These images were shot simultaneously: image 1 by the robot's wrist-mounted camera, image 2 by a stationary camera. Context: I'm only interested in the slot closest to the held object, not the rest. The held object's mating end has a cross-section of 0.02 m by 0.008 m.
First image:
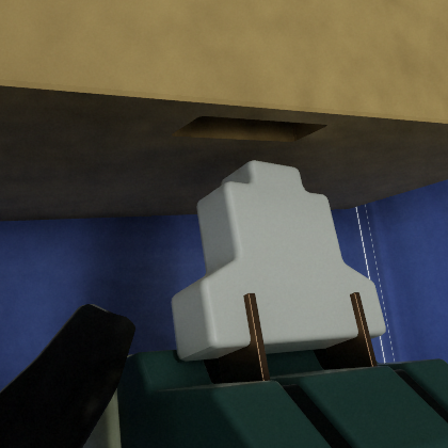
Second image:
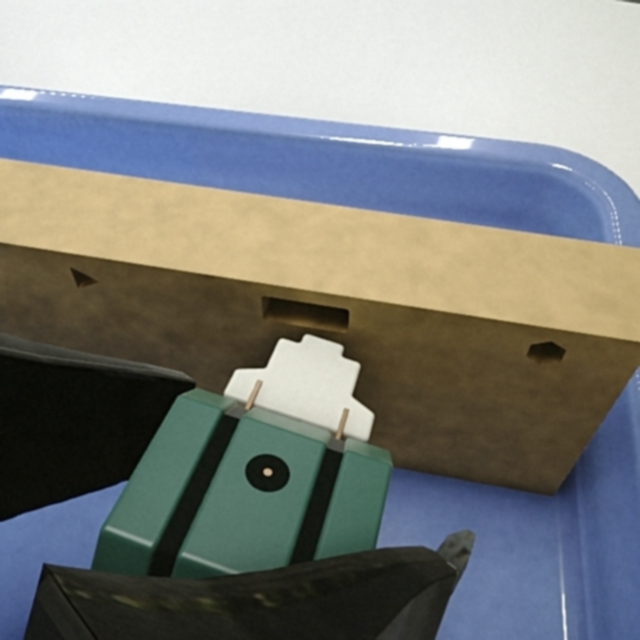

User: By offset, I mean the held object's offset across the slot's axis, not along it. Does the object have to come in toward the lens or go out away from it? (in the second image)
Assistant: in
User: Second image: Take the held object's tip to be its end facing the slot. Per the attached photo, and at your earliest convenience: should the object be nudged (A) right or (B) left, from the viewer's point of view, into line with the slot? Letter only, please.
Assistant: B
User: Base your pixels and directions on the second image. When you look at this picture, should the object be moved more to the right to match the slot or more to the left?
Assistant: left
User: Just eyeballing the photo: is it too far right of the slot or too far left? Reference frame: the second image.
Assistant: It's too far right.
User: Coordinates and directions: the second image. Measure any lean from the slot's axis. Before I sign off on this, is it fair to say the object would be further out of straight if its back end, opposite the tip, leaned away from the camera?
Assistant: No
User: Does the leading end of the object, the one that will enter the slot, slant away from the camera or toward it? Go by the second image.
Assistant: away
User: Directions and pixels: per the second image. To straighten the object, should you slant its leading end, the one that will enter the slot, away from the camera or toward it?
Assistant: toward
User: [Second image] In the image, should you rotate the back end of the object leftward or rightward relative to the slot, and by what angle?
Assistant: Rightward, 5.2°
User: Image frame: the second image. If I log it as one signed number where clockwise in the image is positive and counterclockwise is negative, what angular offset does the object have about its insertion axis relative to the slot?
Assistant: 7.8°
